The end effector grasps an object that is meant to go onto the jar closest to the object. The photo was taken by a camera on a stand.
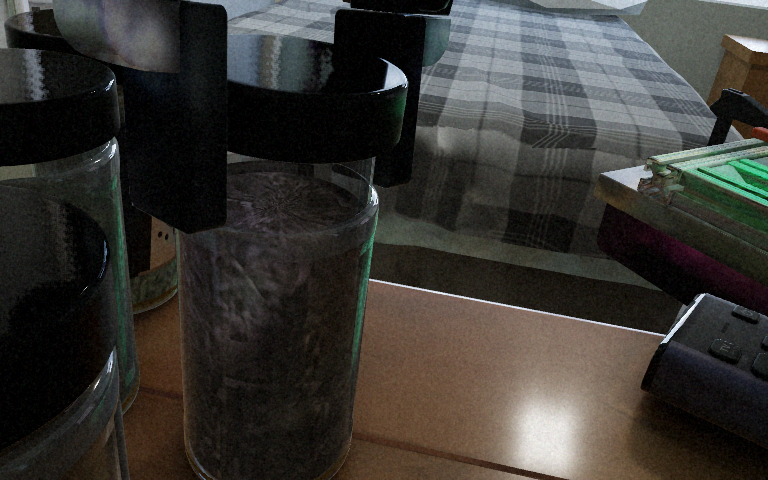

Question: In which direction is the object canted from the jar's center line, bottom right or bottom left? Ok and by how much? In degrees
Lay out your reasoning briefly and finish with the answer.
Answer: Bottom at (289, 120)
10 mm back along its center line: (293, 71)
If it were straight, that would be at (291, 71)
The difference has a component of 1.9 px right
At about 5.2 px/mm, that's 1.9 / 5.2 = 0.4 mm
Its top leans asin(0.4 / 10) = 2° that way, so its bottom points left
Answer: 2 degrees left
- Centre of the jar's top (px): (278, 186)
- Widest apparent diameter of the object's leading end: 229 px
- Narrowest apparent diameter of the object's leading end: 74 px
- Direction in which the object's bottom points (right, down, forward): [-0.15, 0.87, 0.47]
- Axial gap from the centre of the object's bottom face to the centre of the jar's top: 14.9 mm
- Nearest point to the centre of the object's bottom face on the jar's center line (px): (280, 119)
